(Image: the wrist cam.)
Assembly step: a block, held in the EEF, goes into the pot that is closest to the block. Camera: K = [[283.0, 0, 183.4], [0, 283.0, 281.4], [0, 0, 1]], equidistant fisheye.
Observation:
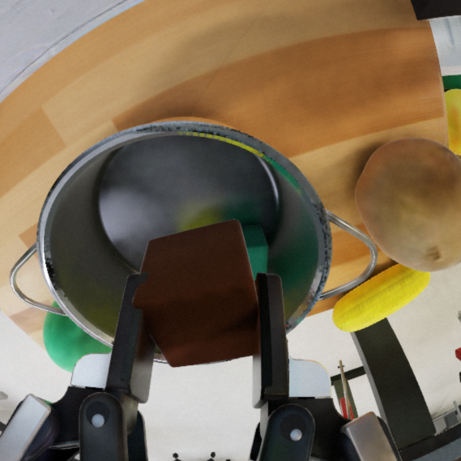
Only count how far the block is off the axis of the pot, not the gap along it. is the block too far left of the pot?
no
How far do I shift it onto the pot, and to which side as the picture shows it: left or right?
8.8 mm to the left
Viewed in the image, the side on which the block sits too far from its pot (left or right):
Right
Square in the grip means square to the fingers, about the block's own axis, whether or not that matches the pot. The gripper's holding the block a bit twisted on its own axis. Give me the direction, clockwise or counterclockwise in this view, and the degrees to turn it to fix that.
Clockwise, 13°
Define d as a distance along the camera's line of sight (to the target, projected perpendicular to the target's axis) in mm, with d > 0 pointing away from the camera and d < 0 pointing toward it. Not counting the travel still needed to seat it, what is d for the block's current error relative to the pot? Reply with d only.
-10.3
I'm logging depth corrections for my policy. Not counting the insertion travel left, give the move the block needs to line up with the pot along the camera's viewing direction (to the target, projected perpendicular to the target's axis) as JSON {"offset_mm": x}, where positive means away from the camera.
{"offset_mm": 10.3}
